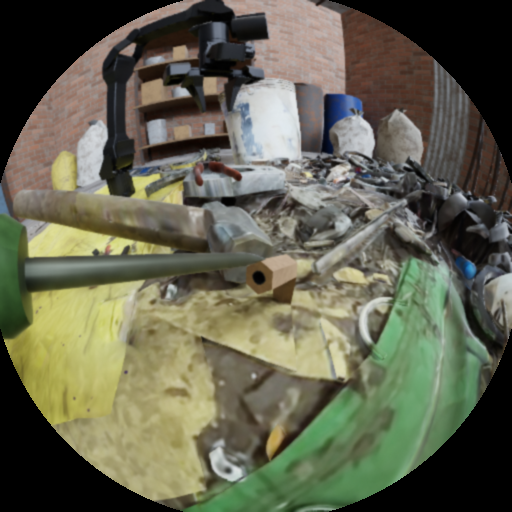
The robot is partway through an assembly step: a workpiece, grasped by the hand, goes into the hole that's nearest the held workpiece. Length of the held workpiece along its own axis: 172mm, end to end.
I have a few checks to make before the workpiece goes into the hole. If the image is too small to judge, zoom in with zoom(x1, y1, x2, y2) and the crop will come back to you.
zoom(220, 220, 320, 320)
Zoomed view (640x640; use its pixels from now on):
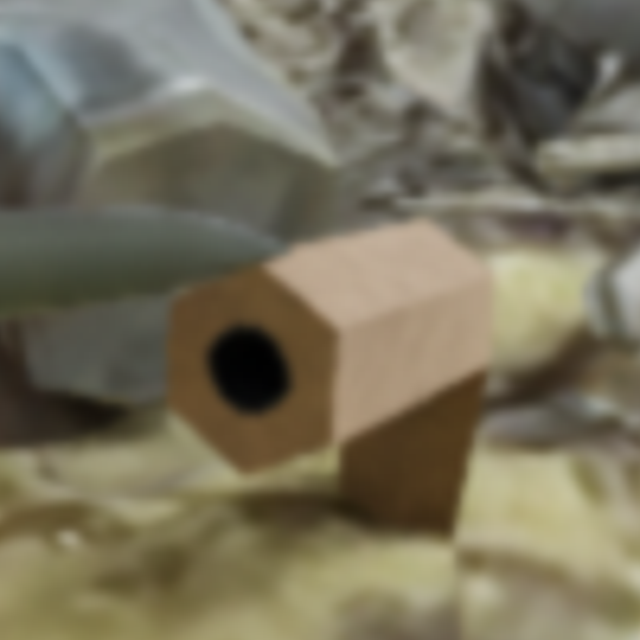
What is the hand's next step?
Swing the workpiece's back end 8° away from the camera, pivoting on its leading end. Shift the workpiece 0.008 m down in the image and 0.008 m away from the camera. Then guide it straight in.
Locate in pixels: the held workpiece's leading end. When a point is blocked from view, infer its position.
(263, 243)
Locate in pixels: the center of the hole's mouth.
(248, 370)
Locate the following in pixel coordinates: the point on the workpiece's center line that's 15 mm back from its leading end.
(141, 253)
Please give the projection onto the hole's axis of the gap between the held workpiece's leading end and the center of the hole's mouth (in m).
0.006
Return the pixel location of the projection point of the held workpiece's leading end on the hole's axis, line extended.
(198, 387)
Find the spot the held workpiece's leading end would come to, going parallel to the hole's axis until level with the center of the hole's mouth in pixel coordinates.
(311, 234)
